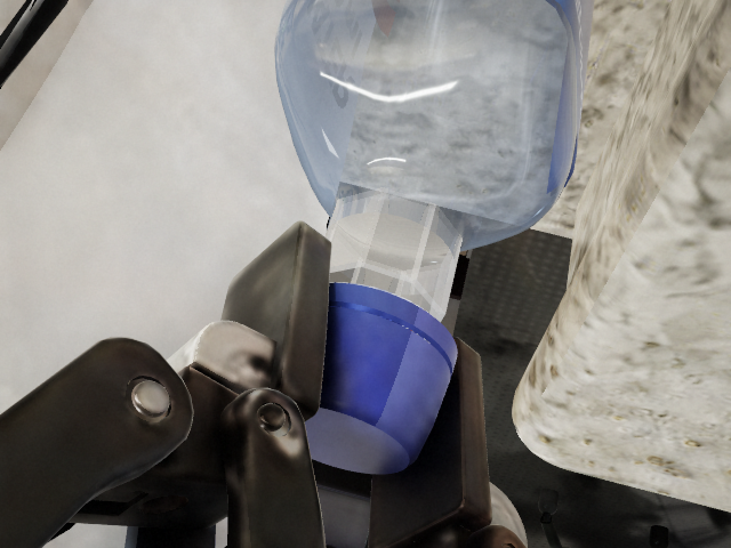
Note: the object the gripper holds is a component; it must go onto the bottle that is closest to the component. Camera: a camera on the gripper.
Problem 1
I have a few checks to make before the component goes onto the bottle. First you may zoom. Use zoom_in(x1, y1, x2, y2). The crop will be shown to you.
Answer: zoom_in(170, 150, 470, 450)
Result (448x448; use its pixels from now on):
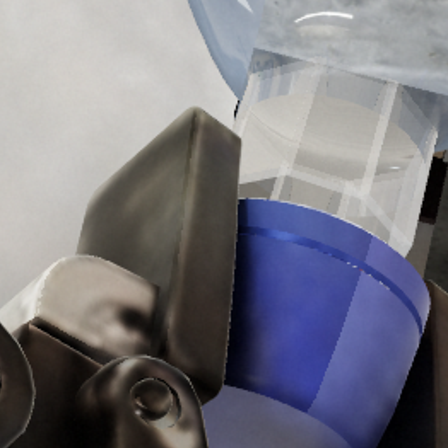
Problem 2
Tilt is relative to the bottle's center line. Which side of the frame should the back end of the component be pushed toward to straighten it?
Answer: Right
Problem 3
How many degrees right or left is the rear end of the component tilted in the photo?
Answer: 2° left.
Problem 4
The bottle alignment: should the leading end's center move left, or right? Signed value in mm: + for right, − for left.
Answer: -0.6
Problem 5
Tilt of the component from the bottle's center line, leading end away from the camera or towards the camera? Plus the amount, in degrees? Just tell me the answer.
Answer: 3° towards
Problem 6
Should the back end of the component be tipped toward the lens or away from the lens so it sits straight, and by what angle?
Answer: Toward the lens, 3°
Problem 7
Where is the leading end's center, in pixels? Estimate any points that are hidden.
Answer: [300, 268]
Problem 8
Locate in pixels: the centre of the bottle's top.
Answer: [304, 234]
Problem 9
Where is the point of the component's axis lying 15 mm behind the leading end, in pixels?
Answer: [263, 381]
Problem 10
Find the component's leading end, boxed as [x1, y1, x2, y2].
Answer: [173, 190, 432, 335]
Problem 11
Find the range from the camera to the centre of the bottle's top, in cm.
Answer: 14.9 cm
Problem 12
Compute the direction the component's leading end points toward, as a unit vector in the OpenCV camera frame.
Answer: [0.28, -0.81, 0.52]
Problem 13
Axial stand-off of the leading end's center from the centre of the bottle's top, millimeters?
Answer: 4.8 mm
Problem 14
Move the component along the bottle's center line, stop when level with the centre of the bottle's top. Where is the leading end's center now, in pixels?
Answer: [309, 236]
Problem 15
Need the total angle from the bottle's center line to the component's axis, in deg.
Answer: 3
